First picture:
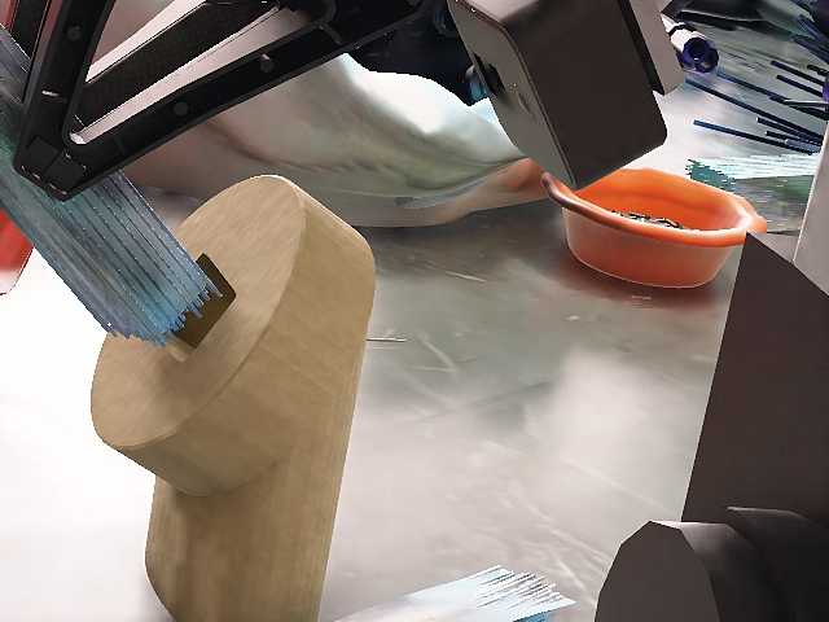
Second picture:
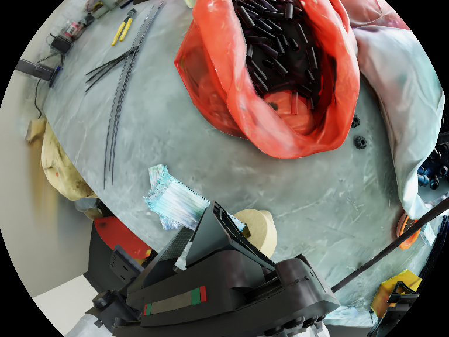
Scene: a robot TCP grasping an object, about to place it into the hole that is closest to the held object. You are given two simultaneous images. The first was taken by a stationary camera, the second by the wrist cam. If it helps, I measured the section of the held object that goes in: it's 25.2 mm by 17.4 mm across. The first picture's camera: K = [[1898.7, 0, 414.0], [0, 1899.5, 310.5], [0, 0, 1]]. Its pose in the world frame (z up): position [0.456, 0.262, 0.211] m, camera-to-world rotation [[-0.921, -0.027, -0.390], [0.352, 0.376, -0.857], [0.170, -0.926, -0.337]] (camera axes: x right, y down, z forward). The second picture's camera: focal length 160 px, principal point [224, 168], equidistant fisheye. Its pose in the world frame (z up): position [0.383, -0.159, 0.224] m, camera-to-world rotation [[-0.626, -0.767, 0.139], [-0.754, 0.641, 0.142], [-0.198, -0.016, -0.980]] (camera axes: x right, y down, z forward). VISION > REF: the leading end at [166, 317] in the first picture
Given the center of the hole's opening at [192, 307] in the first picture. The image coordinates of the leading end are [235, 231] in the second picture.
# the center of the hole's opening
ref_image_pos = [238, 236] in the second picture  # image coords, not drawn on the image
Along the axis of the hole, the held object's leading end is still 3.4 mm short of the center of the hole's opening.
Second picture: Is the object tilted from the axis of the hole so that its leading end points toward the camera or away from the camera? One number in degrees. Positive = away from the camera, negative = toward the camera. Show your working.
Leading end at [235, 231]
50 mm back along its center line: [203, 215]
If it were straight, that would be at [201, 205]
The difference has a component of 6.3 px toward the camera
At about 0.55 px/mm, that's 6.3 / 0.55 = 11.5 mm
Its back end leans asin(11.5 / 50) = 13° that way, so its leading end points away from the camera
=> 13

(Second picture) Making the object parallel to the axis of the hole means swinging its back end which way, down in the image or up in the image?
up

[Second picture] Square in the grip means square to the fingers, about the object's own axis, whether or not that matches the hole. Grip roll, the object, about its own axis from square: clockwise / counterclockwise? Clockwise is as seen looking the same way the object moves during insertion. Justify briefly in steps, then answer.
Across its leading end, its midline runs from [228, 241] to [242, 222]
Square in the fingers, that would run from [226, 237] to [244, 225]
So it's rolled about 23° counterclockwise
=> counterclockwise

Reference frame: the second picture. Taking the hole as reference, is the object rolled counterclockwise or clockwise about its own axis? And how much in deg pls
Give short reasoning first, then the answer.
Across its leading end, its midline runs from [228, 241] to [242, 222]
Matched to the hole, that would run from [226, 238] to [244, 224]
So it's rolled about 21° counterclockwise
=> 21° counterclockwise

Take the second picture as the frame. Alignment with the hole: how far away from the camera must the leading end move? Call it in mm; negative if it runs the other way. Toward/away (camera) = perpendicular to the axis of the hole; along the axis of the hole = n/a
-4.3
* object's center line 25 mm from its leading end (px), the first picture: [96, 232]
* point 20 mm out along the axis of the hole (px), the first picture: [120, 258]
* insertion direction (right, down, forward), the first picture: [0.69, 0.51, 0.51]
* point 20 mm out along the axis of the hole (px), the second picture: [226, 227]
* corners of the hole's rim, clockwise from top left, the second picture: [226, 236], [246, 222], [251, 235], [230, 249]
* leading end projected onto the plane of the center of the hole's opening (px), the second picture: [237, 233]
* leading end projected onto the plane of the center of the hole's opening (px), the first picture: [178, 325]

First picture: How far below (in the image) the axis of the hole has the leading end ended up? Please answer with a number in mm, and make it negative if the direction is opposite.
4.7

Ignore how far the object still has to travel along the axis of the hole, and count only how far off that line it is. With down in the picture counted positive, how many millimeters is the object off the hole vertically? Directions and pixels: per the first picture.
4.7 mm

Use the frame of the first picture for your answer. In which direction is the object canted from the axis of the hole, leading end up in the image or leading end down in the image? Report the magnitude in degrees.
15° down
